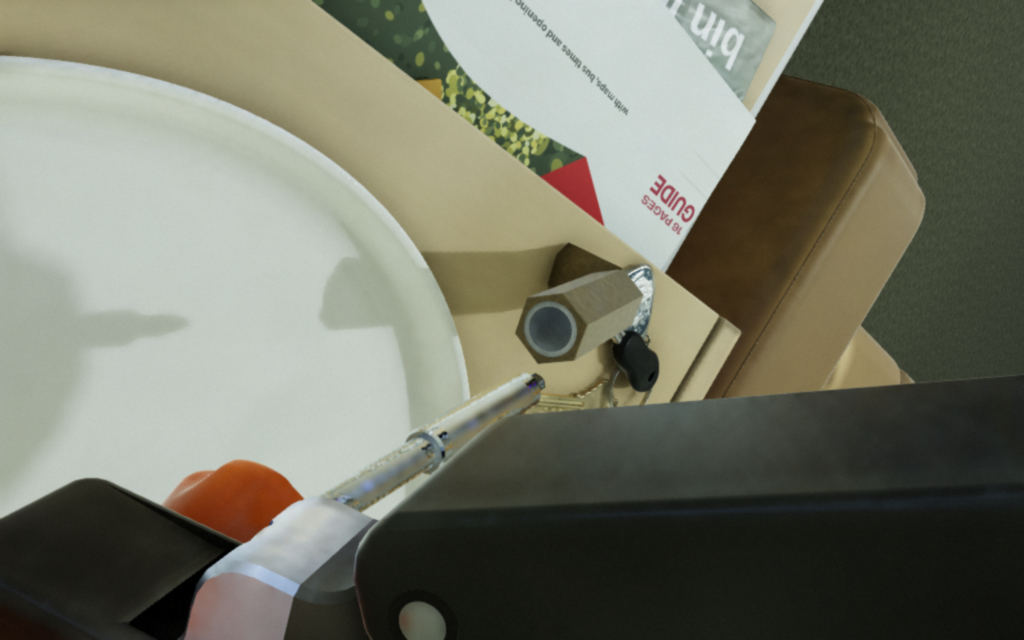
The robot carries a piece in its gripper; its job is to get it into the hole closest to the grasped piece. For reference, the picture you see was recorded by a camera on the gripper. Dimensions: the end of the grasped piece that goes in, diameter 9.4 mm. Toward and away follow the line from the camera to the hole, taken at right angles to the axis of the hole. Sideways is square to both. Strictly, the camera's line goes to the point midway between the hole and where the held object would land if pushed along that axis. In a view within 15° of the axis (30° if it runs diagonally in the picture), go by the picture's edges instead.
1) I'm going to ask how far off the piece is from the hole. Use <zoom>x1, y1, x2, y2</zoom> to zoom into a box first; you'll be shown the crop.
<zoom>440, 240, 680, 480</zoom>
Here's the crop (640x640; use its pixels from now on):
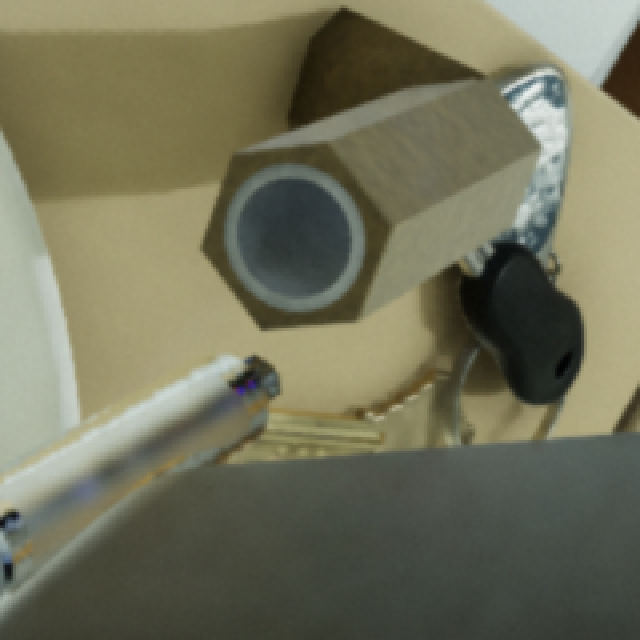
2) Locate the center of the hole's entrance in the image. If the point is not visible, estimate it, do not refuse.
(293, 238)
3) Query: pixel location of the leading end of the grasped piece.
(272, 372)
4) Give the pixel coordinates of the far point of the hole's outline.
(245, 265)
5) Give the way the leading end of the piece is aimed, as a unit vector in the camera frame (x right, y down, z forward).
[0.43, -0.19, 0.88]
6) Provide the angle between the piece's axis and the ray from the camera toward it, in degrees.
28 degrees
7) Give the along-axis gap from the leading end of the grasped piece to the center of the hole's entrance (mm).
27 mm
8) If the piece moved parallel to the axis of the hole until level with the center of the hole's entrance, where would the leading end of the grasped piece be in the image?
(368, 313)
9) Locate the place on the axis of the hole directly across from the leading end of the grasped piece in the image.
(190, 288)
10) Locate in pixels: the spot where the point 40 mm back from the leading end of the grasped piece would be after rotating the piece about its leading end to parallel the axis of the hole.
(88, 486)
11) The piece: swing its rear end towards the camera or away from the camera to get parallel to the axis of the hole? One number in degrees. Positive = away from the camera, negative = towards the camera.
-3
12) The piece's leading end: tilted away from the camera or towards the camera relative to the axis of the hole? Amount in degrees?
Towards, 3 degrees
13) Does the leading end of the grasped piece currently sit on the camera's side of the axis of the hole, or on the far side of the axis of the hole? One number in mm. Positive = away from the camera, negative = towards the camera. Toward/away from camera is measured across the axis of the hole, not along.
-3
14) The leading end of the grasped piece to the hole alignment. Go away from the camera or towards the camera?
Away
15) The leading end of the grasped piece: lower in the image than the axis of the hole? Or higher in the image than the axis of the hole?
Lower
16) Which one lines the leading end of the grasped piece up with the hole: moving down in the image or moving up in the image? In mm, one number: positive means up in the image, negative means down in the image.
11
